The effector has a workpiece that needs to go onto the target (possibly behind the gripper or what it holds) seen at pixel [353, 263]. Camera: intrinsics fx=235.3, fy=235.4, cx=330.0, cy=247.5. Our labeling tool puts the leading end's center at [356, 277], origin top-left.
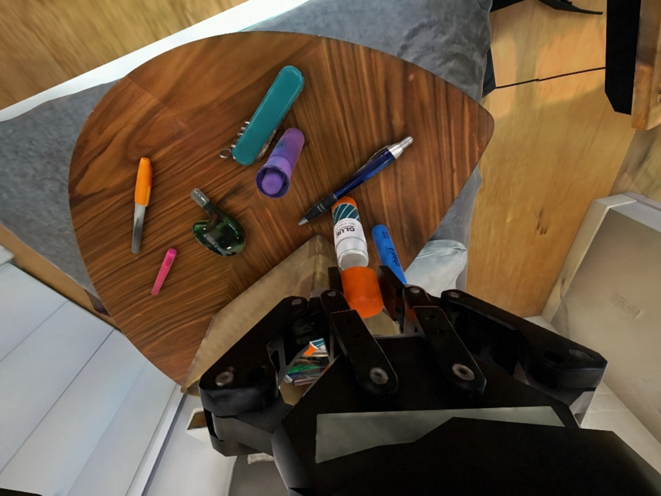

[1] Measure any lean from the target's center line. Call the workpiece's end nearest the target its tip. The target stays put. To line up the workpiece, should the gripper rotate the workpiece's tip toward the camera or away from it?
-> Rotate the tip 13° away from the camera.
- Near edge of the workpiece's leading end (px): [355, 266]
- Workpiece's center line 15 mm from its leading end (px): [359, 295]
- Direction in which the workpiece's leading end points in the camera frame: [-0.06, -0.75, 0.66]
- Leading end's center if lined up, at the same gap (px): [356, 279]
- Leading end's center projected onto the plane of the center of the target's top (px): [354, 262]
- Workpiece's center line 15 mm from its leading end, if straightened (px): [359, 293]
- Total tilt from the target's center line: 13°
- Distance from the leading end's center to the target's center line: 1.6 mm
